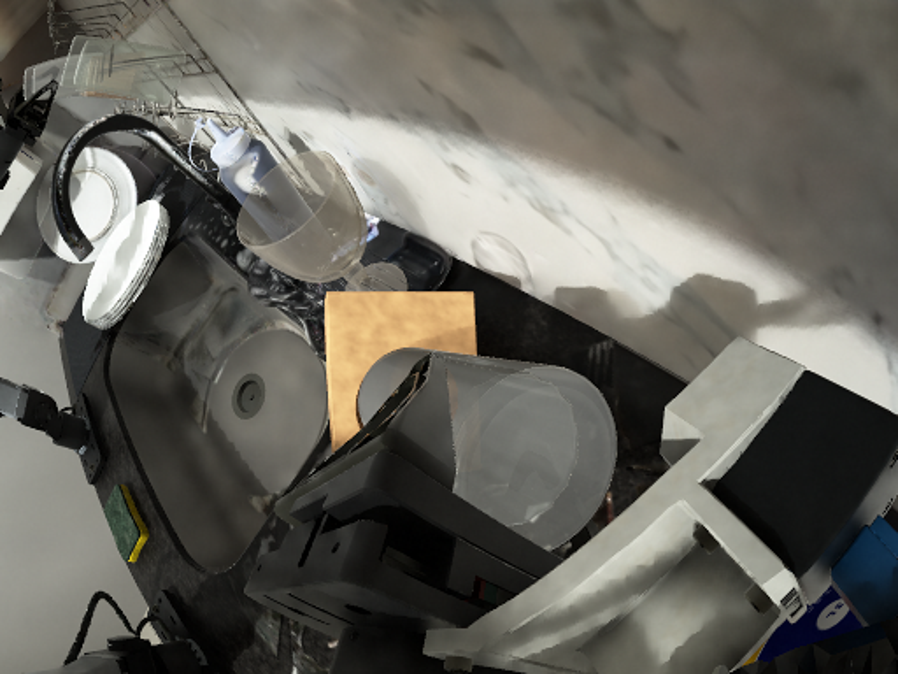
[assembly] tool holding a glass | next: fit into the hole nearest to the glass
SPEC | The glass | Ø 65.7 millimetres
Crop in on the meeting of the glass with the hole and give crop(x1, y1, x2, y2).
crop(290, 270, 590, 570)
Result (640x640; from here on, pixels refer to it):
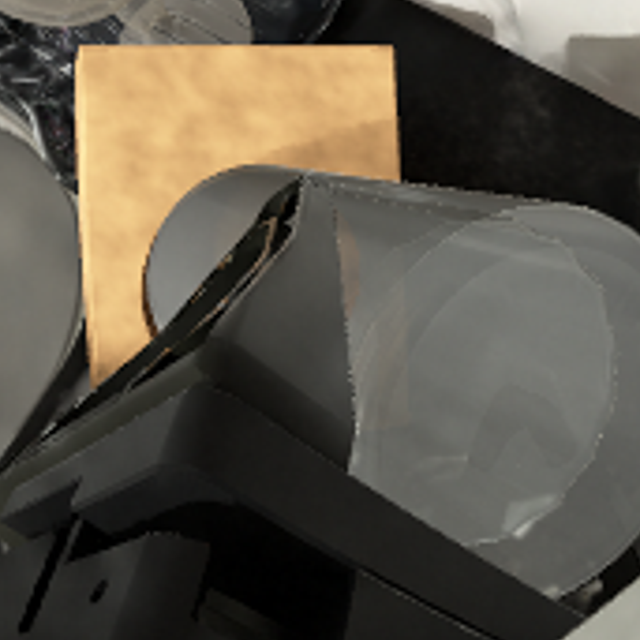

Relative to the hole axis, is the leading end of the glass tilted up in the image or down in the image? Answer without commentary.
up

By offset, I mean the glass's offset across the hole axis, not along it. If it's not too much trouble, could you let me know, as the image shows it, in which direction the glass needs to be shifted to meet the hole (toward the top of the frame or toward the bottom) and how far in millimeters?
Toward the bottom of the frame, 6 mm

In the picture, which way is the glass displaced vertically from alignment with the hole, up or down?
Up

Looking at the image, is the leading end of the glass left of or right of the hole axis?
left

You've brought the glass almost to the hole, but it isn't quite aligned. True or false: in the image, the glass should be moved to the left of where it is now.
False

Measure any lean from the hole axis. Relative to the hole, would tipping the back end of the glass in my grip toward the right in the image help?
No

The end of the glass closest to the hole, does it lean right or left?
It leans left.
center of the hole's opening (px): [257, 291]
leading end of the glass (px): [259, 277]
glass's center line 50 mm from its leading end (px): [319, 309]
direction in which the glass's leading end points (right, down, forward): [-0.37, 0.00, 0.93]
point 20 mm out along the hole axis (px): [274, 298]
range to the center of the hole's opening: 26.6 cm

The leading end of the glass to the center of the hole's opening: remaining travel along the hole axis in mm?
Can't tell exactly from this far: roughly 0 to 25 mm. A closer look would help.
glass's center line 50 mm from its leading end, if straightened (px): [312, 297]
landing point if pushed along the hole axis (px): [246, 272]
